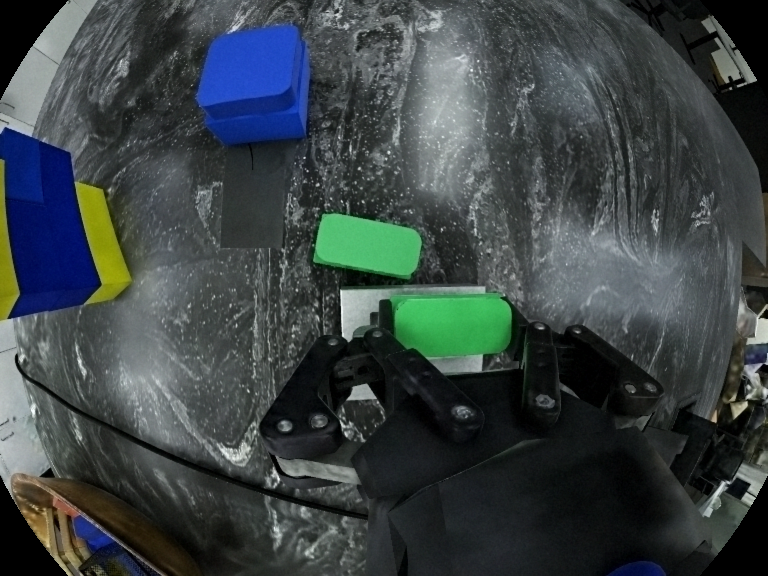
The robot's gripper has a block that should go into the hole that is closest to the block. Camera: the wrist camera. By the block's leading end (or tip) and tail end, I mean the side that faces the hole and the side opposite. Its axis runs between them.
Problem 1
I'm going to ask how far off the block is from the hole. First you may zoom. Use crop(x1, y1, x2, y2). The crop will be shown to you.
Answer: crop(310, 170, 550, 410)
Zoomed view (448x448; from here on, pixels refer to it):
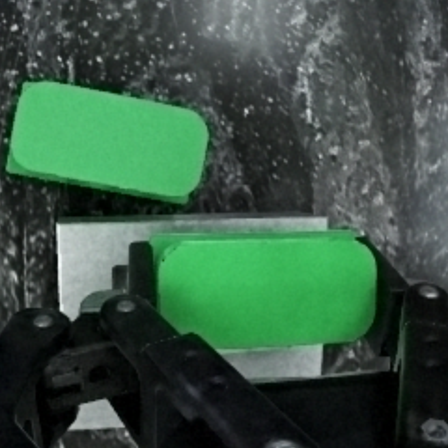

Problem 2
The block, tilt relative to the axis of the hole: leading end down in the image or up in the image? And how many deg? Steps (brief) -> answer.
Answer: Leading end at x=246, y=279
30 mm back along its center line: x=265, y=291
If it were straight, that would be at x=280, y=299
The difference has a component of 9.1 px up in the image
At about 3.53 px/mm, that's 9.1 / 3.53 = 2.6 mm
Its tail end leans asin(2.6 / 30) = 5° that way, so its leading end points down in the image
So: 5° down

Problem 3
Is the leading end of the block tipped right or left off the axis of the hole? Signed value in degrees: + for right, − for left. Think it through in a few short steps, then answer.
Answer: Leading end at x=246, y=279
30 mm back along its center line: x=265, y=291
If it were straight, that would be at x=280, y=299
The difference has a component of 14.7 px left
At about 3.35 px/mm, that's 14.7 / 3.35 = 4.4 mm
Its tail end leans asin(4.4 / 30) = 8° that way, so its leading end points right
So: 8

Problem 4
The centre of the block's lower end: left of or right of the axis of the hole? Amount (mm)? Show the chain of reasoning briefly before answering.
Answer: Leading end at x=246, y=279, hole at x=208, y=309
Gap along the axis ≈ 7.3 mm
Pushed straight in, it lands at x=239, y=276
Its miss has a component of 30.1 px right
Scale that way ≈ 2.81 px/mm
Offset = 30.1 / 2.81 = 10.7 mm
So: 10.7 mm right

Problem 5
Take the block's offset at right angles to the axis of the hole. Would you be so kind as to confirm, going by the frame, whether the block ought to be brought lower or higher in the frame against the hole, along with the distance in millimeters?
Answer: Lower, 11.2 mm

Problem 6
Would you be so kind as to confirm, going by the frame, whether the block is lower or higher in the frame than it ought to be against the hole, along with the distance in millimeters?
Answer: Higher, 11.2 mm

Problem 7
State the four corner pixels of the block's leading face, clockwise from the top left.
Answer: x=149, y=234, x=336, y=230, x=335, y=321, x=150, y=329

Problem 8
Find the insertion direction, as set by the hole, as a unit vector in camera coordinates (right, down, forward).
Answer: [-0.13, -0.08, 0.99]

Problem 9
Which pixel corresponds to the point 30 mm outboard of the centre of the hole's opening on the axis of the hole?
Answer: x=234, y=333

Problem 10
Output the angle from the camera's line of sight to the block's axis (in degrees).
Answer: 12
